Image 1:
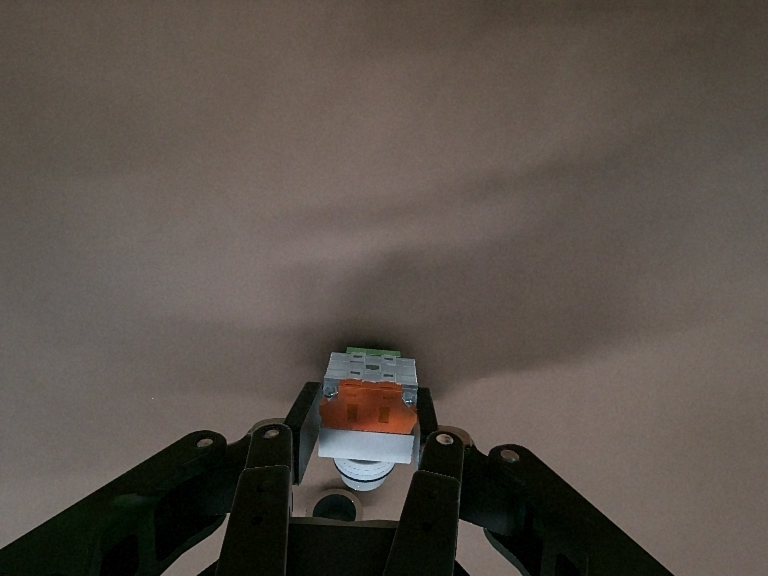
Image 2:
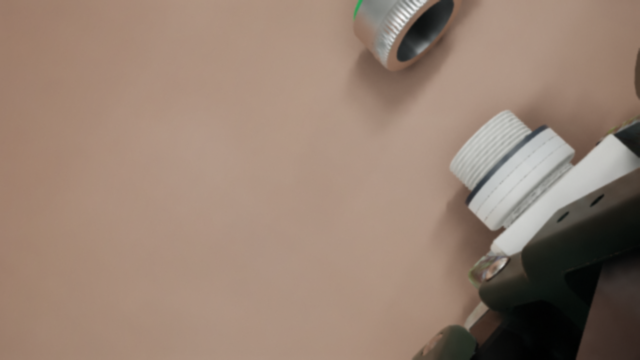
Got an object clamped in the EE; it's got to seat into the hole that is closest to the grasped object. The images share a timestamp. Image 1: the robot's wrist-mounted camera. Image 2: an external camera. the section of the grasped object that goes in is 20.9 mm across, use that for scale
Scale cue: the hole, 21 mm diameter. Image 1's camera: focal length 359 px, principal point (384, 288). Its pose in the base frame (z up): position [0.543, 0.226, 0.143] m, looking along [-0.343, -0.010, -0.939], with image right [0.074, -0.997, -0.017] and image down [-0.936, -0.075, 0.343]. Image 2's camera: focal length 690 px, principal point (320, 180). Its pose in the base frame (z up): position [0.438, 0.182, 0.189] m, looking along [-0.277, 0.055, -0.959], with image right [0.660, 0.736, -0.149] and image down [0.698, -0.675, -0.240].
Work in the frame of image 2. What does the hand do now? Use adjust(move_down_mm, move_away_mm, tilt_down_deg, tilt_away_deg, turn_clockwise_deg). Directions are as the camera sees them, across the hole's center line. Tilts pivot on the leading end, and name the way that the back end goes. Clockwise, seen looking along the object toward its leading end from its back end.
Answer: adjust(-11.3, 6.4, -1, 0, 0)
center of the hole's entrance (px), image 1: (334, 513)
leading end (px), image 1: (363, 471)
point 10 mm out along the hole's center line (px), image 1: (335, 498)
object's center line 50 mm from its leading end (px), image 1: (371, 377)
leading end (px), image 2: (478, 140)
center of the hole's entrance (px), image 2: (425, 30)
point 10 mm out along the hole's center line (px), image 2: (451, 54)
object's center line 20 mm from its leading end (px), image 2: (538, 196)
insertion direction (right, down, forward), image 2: [-0.66, -0.69, 0.30]
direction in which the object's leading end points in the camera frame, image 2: [-0.65, -0.70, 0.29]
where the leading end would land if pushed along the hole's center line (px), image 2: (390, 57)
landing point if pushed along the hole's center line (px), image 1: (359, 521)
